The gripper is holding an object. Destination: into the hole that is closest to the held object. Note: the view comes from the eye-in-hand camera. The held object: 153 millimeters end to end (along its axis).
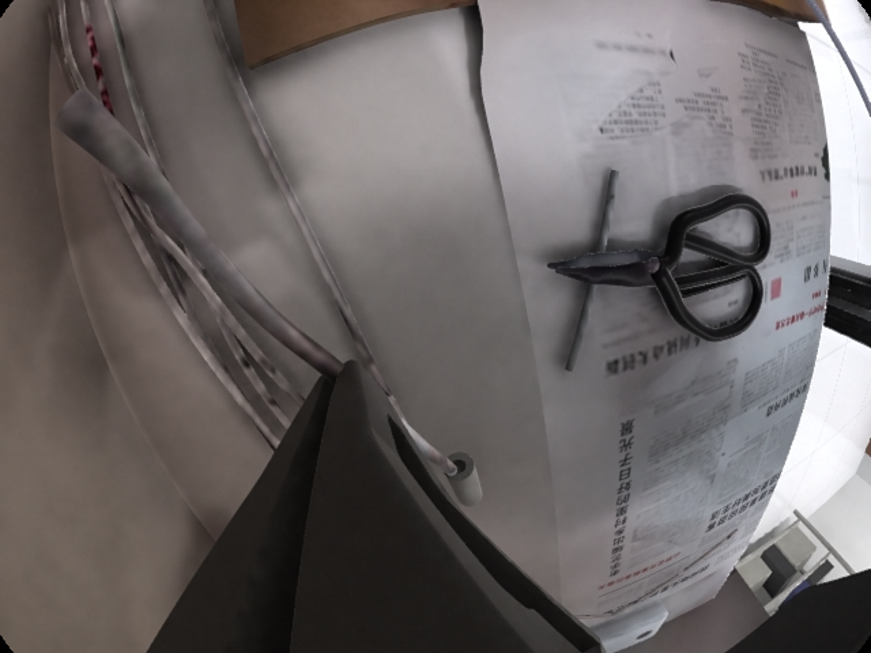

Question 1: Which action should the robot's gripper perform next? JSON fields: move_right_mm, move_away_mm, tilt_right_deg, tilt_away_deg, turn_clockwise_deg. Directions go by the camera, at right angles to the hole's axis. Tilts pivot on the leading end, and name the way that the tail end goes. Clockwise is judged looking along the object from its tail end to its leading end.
{"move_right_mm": 3.2, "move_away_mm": 2.1, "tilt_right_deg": 11, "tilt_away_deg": 2, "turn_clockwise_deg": 0}
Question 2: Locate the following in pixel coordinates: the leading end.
x=451, y=470
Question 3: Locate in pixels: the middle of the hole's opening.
x=458, y=466
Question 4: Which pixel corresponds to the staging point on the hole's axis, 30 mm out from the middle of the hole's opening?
x=446, y=436
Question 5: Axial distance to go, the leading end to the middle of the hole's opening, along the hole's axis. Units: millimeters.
4.0 mm
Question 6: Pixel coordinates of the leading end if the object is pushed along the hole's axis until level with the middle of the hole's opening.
x=452, y=473
